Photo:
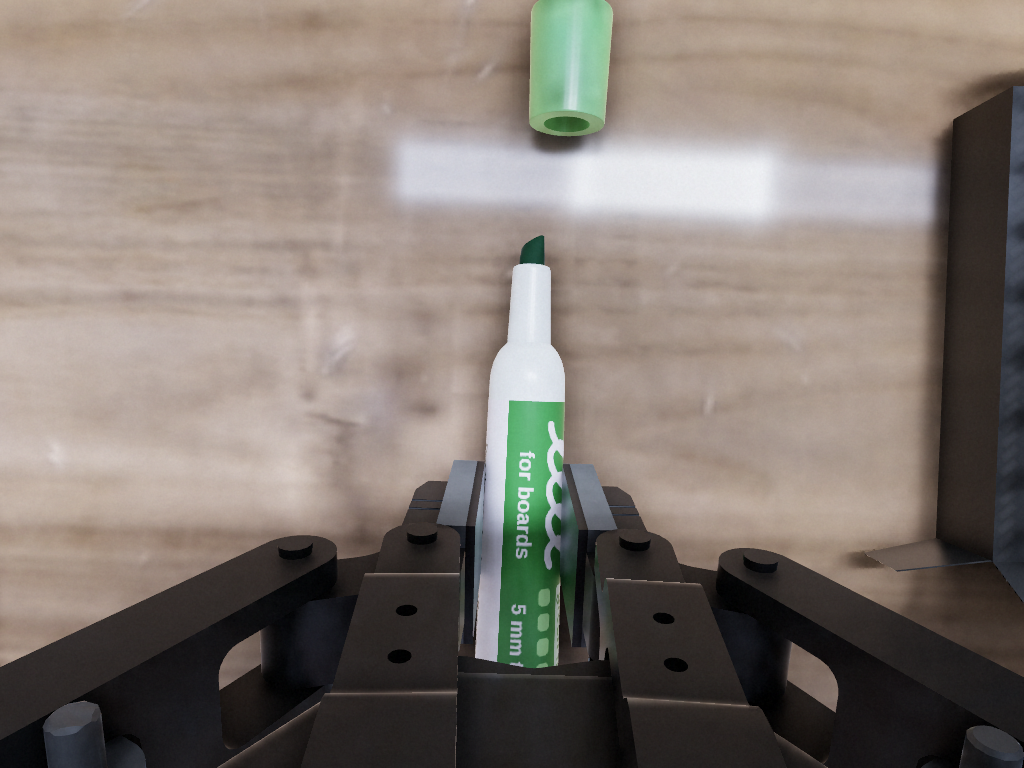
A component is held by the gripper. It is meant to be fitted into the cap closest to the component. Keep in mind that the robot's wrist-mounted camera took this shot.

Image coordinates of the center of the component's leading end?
(537, 235)
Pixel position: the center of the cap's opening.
(566, 124)
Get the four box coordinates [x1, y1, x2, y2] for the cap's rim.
[543, 116, 589, 132]
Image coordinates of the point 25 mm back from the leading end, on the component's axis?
(532, 353)
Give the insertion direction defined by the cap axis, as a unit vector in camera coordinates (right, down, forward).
[0.05, -1.00, -0.02]
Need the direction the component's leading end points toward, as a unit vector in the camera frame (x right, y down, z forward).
[0.04, -1.00, 0.01]
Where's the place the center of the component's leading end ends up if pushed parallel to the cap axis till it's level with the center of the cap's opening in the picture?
(542, 127)
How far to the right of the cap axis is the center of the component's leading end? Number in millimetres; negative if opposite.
-5.2
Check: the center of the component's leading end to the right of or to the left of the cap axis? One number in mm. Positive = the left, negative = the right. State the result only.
5.2
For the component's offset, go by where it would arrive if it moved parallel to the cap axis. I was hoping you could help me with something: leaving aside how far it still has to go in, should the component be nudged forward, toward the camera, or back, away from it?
forward
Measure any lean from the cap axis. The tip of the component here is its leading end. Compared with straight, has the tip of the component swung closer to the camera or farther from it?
farther
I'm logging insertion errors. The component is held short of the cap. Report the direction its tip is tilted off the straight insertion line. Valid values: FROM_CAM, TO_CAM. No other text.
FROM_CAM
